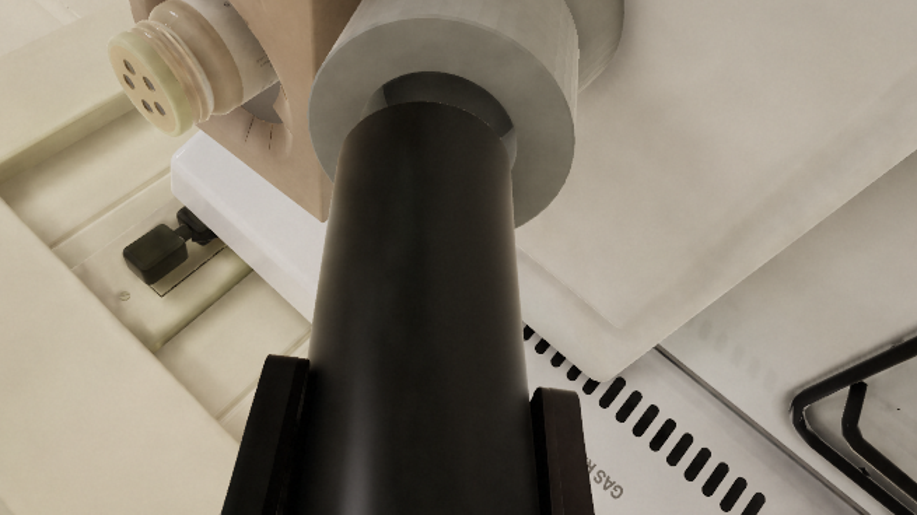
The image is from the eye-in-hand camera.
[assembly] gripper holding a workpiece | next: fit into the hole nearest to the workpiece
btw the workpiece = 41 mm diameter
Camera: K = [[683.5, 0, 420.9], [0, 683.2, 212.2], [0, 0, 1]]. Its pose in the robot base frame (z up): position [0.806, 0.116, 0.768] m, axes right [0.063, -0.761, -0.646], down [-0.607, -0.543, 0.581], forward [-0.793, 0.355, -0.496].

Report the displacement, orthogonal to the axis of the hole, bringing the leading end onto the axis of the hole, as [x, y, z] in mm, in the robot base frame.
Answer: [-4.6, -0.6, 0.7]
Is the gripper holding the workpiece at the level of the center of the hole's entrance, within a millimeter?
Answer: no
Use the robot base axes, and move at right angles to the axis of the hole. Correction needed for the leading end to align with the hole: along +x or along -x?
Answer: -x
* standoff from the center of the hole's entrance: 19 mm
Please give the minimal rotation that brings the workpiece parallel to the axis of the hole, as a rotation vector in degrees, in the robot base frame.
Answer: [-9, 0, 2]
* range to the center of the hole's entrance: 18.1 cm
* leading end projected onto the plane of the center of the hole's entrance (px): (437, 128)
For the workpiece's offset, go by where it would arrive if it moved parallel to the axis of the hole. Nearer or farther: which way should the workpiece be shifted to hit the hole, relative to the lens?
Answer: Farther
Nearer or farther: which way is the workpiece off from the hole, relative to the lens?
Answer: Nearer
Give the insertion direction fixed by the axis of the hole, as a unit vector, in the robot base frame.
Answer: [-0.19, 0.47, -0.87]
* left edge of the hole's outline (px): (359, 118)
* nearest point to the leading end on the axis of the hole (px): (422, 187)
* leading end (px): (423, 171)
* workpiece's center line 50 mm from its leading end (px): (415, 344)
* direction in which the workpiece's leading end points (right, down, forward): [0.03, -0.68, 0.73]
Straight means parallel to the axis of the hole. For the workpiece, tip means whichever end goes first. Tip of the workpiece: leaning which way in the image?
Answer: Left
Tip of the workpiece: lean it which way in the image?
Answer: Right
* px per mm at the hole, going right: 3.8
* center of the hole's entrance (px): (436, 143)
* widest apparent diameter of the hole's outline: 160 px
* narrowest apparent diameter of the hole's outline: 130 px
